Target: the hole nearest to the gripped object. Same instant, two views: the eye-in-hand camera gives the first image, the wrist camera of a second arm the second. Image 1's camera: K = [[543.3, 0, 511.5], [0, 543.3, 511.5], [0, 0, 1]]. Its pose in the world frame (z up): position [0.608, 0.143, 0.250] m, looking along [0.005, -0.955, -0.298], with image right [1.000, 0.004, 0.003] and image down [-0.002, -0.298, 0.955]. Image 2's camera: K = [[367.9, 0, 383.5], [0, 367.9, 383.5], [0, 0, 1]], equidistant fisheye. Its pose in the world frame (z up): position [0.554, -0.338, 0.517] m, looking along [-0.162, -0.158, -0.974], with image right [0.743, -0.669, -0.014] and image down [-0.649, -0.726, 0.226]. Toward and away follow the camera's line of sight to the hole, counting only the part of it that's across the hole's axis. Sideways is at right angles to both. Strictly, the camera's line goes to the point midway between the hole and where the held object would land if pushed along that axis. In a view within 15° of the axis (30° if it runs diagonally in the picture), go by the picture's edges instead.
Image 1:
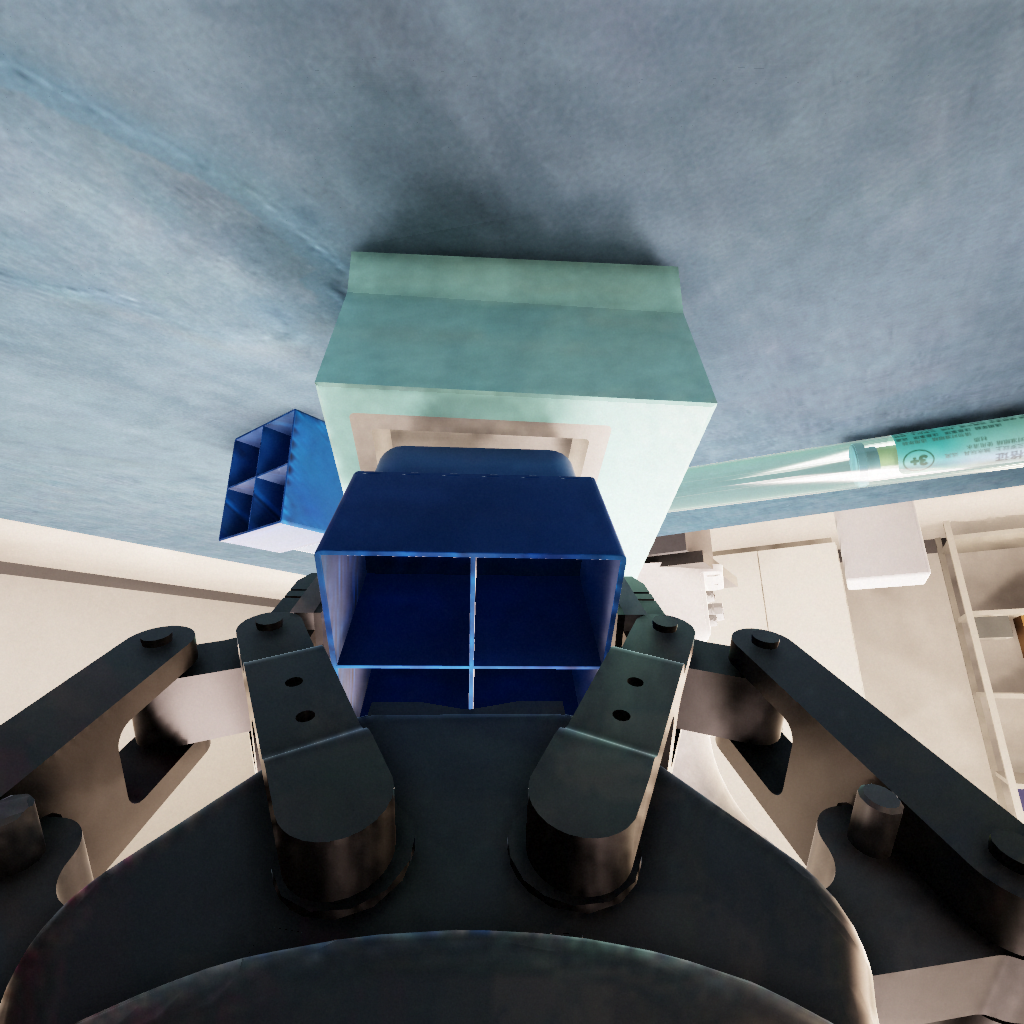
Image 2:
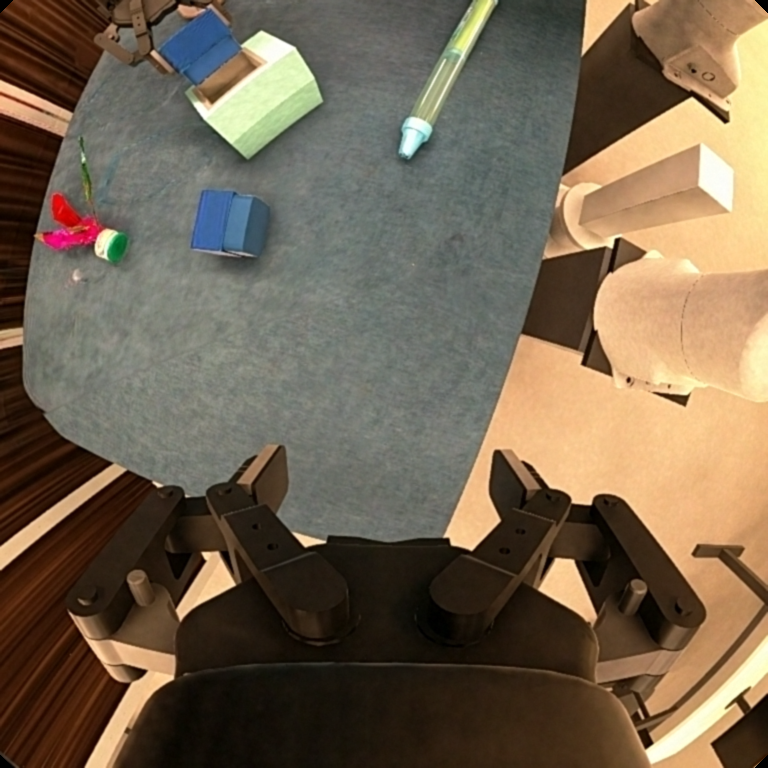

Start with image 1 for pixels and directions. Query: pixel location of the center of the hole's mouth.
[479, 504]

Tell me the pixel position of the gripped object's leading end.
[475, 532]

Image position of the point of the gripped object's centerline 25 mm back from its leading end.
[474, 578]

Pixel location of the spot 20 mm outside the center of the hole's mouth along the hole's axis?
[477, 551]

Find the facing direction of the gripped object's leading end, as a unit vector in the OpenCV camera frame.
[-0.04, -0.49, 0.87]

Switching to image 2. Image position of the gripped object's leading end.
[217, 67]

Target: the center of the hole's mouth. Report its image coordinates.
[226, 76]

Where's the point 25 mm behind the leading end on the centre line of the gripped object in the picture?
[203, 52]

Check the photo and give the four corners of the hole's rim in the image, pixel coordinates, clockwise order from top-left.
[195, 88], [241, 50], [262, 64], [211, 106]

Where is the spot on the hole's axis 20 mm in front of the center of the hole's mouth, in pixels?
[216, 64]

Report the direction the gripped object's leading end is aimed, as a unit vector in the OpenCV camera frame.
[0.44, 0.36, 0.82]

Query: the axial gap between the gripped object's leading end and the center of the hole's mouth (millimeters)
15 mm

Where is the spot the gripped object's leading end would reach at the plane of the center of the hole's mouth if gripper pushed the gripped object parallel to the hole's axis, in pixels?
[225, 75]

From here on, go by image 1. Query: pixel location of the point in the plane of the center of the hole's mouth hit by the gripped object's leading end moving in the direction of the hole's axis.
[477, 498]

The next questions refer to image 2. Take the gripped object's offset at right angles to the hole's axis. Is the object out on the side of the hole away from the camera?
Yes

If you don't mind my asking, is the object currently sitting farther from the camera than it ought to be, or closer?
farther

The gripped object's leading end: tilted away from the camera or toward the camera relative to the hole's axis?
Toward

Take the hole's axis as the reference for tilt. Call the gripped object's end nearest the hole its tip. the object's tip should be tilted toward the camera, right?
no
